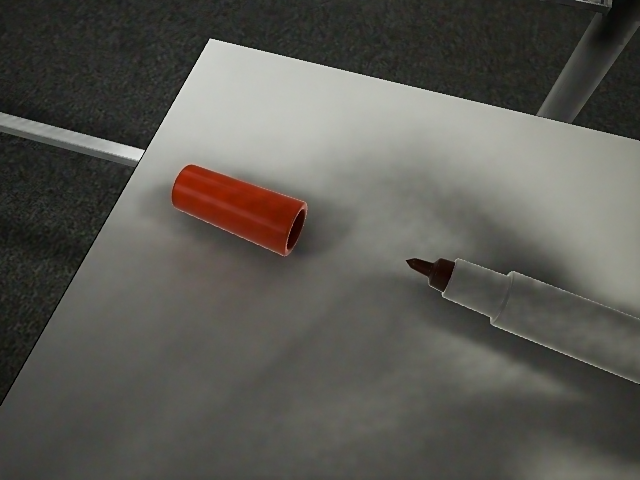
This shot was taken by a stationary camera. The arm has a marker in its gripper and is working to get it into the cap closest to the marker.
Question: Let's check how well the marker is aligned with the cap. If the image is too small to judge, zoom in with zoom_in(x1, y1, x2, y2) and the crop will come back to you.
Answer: zoom_in(280, 80, 540, 340)
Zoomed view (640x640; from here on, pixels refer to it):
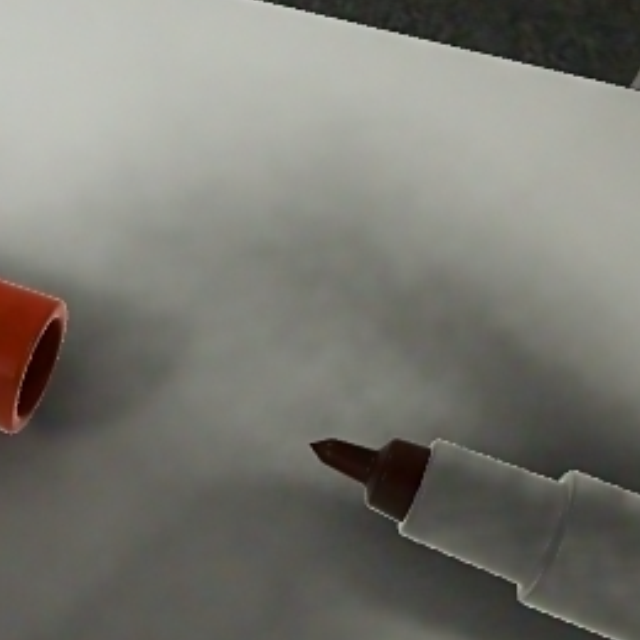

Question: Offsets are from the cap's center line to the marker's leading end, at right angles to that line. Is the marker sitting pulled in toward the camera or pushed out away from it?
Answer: Pulled in toward the camera, 3.4 mm.

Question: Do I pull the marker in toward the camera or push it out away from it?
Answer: Push it out away from the camera, 3.4 mm.

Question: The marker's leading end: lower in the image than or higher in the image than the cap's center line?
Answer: higher

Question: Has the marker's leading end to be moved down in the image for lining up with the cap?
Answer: yes

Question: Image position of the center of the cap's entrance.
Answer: (40, 368)

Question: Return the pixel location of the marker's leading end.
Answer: (309, 443)

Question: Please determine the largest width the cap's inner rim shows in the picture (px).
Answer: 104 px

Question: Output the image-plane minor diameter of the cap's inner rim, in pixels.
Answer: 22 px

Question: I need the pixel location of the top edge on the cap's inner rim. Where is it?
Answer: (59, 319)

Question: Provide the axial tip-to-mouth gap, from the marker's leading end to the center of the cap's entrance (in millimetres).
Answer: 31.4 mm

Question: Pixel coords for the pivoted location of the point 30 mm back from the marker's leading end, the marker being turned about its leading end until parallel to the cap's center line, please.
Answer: (581, 547)

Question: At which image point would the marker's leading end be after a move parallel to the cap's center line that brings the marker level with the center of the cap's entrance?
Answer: (43, 342)

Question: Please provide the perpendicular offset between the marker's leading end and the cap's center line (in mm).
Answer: 4.5 mm
